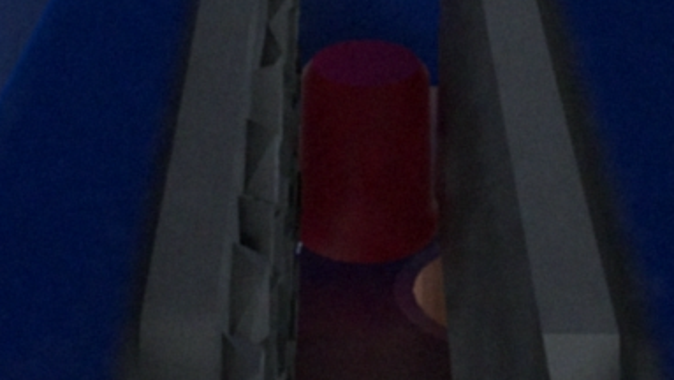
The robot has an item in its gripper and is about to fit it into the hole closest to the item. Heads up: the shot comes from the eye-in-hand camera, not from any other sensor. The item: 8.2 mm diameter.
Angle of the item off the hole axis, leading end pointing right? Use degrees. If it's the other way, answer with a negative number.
-1

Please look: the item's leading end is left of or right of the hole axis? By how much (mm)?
8.6 mm left

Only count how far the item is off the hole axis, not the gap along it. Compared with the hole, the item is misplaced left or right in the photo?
Left

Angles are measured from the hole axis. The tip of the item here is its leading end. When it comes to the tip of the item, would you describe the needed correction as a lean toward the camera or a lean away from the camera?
Toward

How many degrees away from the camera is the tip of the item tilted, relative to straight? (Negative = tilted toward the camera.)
4°

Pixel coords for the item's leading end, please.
(364, 223)

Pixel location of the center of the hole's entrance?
(516, 290)

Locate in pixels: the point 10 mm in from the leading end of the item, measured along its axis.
(365, 63)

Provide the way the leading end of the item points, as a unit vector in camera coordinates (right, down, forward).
[0.01, 0.90, 0.43]

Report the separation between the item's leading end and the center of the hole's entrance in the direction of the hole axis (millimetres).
4.3

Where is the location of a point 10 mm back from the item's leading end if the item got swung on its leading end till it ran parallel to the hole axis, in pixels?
(364, 58)

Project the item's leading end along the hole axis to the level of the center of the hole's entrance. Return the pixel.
(365, 291)
